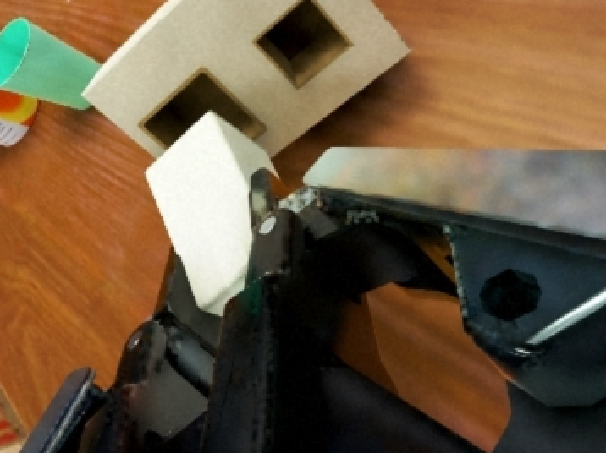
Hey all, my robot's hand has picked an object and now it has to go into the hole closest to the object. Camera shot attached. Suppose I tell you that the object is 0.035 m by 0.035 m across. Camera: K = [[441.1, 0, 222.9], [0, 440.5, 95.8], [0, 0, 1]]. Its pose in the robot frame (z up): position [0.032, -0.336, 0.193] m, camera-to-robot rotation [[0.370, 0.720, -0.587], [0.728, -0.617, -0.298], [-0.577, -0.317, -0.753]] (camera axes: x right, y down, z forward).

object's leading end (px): (207, 160)
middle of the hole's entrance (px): (202, 127)
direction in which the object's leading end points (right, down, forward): [-0.32, -0.54, 0.78]
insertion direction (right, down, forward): [0.01, -0.42, 0.91]
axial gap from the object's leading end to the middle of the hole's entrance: 19.8 mm
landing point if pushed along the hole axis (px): (209, 134)

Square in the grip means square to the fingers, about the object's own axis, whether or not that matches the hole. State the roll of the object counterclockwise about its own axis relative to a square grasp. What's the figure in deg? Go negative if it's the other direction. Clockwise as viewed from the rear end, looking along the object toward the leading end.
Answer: 1

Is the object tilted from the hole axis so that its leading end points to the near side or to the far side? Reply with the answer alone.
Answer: near side

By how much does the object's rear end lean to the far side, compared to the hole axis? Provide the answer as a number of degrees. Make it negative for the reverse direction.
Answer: 8

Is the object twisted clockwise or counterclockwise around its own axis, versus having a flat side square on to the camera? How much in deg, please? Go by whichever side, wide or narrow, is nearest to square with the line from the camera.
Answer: counterclockwise, 25 deg

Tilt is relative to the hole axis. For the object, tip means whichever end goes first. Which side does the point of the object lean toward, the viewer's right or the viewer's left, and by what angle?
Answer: The viewer's left, 20°

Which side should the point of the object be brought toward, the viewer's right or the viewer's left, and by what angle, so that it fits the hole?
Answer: The viewer's right, 20°

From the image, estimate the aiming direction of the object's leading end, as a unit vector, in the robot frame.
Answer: [-0.96, -0.13, -0.23]

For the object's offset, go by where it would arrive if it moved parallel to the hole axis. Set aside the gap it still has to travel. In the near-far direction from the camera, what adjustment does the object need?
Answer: Move it nearer the camera.

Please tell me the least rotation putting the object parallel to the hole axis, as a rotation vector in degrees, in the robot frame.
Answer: [4, -20, -7]
